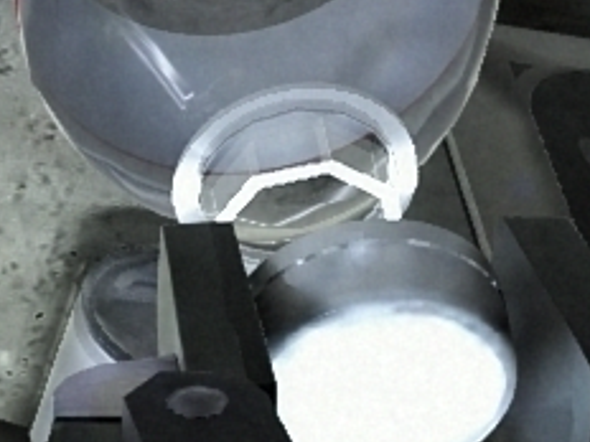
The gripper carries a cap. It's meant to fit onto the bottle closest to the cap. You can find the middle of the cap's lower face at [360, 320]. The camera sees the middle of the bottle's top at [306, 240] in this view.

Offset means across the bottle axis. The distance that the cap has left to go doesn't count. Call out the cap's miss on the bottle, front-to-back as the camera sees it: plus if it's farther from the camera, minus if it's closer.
-6.3 mm
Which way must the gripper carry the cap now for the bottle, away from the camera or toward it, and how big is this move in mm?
Away from the camera, 6.3 mm.
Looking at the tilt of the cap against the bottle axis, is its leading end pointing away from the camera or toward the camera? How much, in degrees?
0°
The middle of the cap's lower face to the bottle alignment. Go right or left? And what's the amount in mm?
Left, 3.8 mm
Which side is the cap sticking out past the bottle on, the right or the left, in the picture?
right
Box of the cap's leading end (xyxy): [224, 216, 500, 412]
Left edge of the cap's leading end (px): [225, 349]
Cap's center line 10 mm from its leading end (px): [376, 390]
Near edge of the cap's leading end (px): [339, 219]
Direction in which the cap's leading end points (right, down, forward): [-0.01, -0.72, 0.70]
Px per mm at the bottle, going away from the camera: 6.4
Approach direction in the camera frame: [-0.02, -0.72, 0.70]
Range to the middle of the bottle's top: 18.9 cm
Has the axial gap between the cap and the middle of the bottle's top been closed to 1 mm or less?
No
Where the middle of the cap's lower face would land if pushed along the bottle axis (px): [330, 192]
